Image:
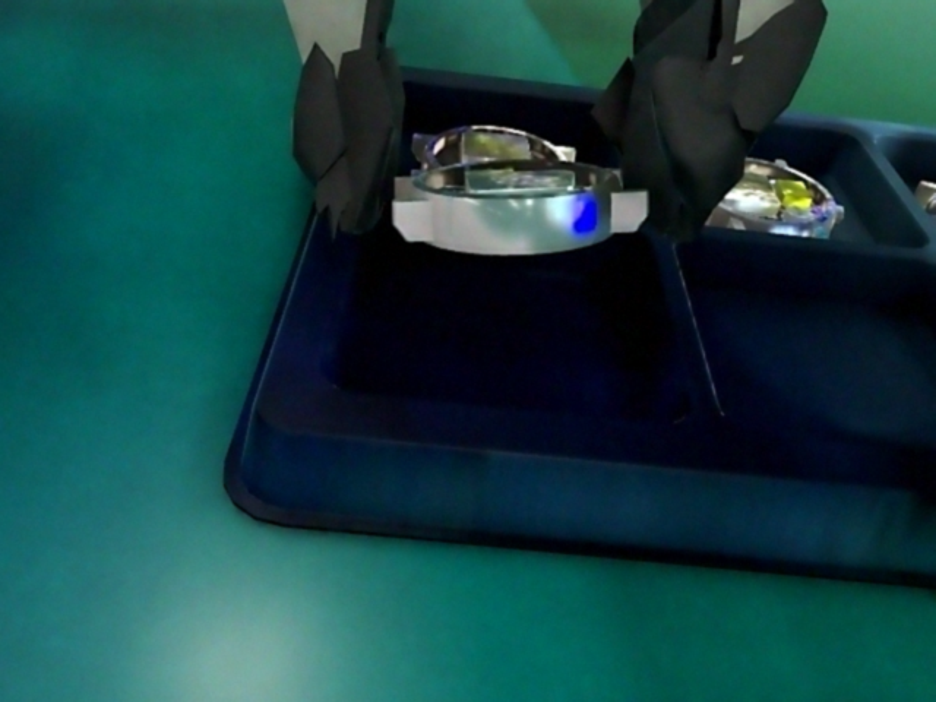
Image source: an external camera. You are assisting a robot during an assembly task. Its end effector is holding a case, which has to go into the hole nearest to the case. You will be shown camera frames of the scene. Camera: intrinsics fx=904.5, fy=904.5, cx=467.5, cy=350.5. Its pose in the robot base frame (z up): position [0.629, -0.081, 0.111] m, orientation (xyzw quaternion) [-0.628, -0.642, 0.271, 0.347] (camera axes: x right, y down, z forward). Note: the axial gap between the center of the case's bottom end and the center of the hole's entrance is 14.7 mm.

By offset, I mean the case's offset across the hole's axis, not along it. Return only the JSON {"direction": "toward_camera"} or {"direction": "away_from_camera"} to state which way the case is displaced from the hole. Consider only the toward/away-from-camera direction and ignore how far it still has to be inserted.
{"direction": "toward_camera"}
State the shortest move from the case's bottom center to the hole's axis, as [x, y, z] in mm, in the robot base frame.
[-1.3, 0.7, 0.0]
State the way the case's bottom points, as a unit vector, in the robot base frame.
[0.29, 0.12, -0.95]
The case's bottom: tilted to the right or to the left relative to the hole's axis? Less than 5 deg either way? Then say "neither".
right
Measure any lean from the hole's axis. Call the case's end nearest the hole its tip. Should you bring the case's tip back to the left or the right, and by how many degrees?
The left, 9.5°
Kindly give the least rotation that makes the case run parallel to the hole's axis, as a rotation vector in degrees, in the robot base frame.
[-7, 17, 0]
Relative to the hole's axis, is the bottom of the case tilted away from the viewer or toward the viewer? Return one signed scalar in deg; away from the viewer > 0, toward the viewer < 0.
-15.9
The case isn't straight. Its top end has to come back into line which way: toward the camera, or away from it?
toward
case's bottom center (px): (514, 232)
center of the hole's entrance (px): (507, 296)
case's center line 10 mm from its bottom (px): (514, 176)
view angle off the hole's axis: 56.0 deg
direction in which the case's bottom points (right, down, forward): [0.03, 0.93, 0.36]
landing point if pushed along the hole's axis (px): (504, 299)
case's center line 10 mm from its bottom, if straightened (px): (522, 181)
